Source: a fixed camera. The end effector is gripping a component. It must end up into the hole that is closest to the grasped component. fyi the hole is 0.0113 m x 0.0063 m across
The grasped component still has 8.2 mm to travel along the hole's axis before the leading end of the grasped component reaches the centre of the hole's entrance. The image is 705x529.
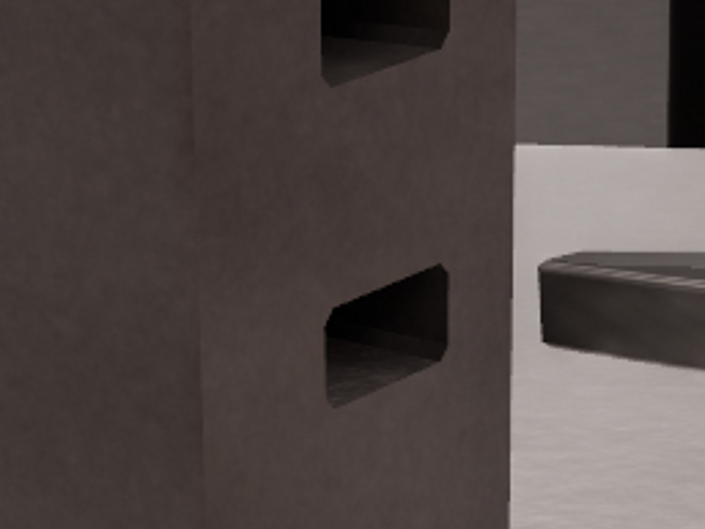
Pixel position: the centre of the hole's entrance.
(387, 335)
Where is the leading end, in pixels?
(555, 298)
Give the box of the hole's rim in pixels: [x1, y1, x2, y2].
[324, 259, 448, 413]
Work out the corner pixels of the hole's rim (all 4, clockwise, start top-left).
(324, 311), (448, 259), (448, 358), (325, 413)
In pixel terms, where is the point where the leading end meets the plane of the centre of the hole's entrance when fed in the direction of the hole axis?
(424, 272)
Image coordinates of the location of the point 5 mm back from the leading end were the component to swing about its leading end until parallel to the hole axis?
(641, 315)
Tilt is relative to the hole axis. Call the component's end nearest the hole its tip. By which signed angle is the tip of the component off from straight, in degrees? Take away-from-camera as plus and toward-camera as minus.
+6°
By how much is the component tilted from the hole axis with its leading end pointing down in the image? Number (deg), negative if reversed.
6
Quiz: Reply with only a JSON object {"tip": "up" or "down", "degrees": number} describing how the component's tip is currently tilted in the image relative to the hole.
{"tip": "down", "degrees": 6}
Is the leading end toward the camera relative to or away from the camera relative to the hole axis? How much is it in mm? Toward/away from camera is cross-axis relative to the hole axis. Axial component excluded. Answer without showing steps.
away, 1.9 mm
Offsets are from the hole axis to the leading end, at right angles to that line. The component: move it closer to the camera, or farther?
Closer
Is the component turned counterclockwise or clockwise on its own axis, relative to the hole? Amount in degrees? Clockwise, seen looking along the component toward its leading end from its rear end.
clockwise, 6 deg
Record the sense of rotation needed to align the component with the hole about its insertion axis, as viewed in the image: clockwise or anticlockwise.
anticlockwise
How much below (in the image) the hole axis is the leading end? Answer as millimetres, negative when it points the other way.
-4.1
